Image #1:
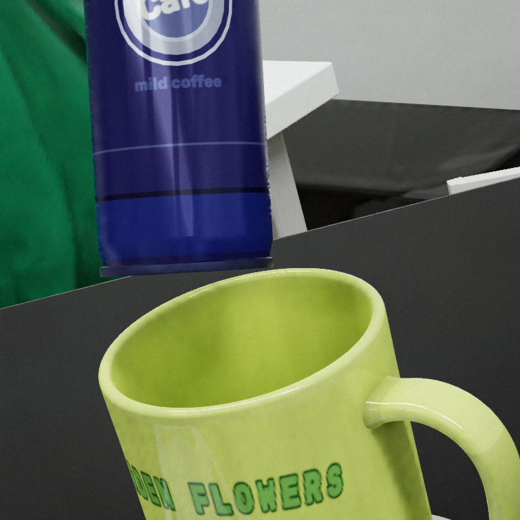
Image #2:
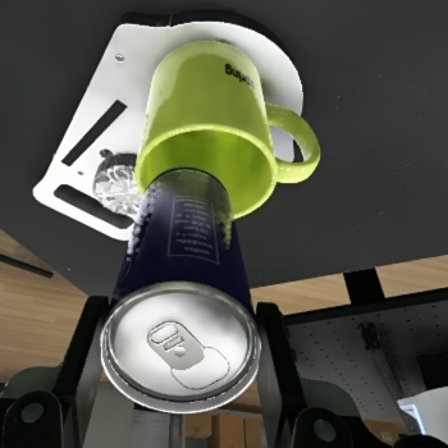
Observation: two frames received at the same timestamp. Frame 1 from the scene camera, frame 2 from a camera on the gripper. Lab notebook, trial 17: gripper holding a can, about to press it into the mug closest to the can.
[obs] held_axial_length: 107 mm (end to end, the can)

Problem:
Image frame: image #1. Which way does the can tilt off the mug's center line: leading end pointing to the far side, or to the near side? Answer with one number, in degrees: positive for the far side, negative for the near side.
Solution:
-23
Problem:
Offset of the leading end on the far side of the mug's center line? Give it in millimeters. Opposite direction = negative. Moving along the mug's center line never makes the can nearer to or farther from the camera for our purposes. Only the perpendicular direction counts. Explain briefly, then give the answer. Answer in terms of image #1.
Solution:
Image #1: leading end at (187, 272), mug at (239, 334)
Image #2: leading end at (185, 207), mug at (205, 181)
Let g be the gap along the axis, d the offset away from image #1's camera, and s the offset to the right in image #1
s ≈ -9.5 mm
In image #1 it looks 21.3 mm out along the axis: 0.9 g + 0.43 d = 21.3
In image #2 it looks 14.9 mm out along the axis: 0.73 g - 0.61 d - 0.31 s = 14.9
Solving: g = 21.0 mm, d = 5.6 mm
=> 5.6
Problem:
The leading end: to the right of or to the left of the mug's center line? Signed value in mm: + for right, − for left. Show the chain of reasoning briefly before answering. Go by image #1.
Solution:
Leading end at (187, 272), mug at (239, 334)
Gap along the axis ≈ 21.0 mm
Pushed straight in, it lands at (205, 335)
Its miss has a component of 32.7 px left
Scale that way ≈ 3.44 px/mm
Offset = 32.7 / 3.44 = 9.5 mm
=> -9.5
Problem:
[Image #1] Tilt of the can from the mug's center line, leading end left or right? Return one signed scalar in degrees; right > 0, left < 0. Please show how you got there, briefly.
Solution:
Leading end at (187, 272)
50 mm back along its center line: (177, 98)
If it were straight, that would be at (140, 111)
The difference has a component of 39.2 px right
At about 3.56 px/mm, that's 39.2 / 3.56 = 11.0 mm
Its back end leans asin(11.0 / 50) = 13° that way, so its leading end points left
=> -13
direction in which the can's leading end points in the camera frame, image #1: [0.06, 1.00, 0.00]
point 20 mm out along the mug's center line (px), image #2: (205, 207)
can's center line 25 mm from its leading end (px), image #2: (185, 228)
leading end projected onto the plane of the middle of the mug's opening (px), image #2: (187, 180)
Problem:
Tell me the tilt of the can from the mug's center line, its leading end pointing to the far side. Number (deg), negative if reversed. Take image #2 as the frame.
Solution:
26
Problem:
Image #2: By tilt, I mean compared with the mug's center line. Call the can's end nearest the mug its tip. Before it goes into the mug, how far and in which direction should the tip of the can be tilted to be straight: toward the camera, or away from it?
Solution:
26° toward the camera
